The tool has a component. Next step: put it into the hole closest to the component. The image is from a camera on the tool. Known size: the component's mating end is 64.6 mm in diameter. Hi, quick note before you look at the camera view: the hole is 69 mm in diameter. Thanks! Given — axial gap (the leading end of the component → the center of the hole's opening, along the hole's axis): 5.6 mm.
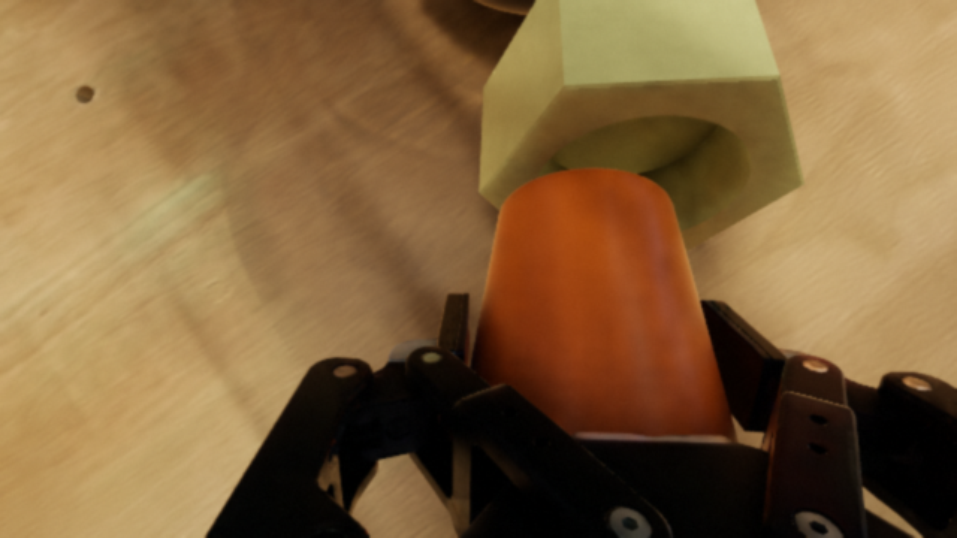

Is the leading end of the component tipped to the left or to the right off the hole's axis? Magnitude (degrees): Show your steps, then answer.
Leading end at (582, 209)
50 mm back along its center line: (587, 354)
If it were straight, that would be at (593, 350)
The difference has a component of 6.6 px to the left
At about 3.42 px/mm, that's 6.6 / 3.42 = 1.9 mm
Its tail end leans asin(1.9 / 50) = 2° that way, so its leading end points to the right
Answer: 2° right

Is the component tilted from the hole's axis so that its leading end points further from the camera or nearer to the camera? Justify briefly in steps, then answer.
If it were straight, the component would be seen about 56° from end-on
It's seen about 61° from end-on
Its tail end leans 61 - 56 = 5° further from the camera, so its leading end points nearer to the camera
Answer: Nearer

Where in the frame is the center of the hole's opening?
(636, 190)

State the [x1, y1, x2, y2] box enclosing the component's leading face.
[503, 164, 667, 242]

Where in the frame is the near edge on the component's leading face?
(573, 165)

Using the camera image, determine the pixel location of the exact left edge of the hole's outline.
(535, 203)

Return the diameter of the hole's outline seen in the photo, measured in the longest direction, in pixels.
219

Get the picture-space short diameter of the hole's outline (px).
121

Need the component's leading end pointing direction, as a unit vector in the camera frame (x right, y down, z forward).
[0.05, -0.93, 0.37]

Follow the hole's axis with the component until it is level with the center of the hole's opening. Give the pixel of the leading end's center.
(582, 195)

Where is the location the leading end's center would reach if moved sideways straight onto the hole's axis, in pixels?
(638, 203)
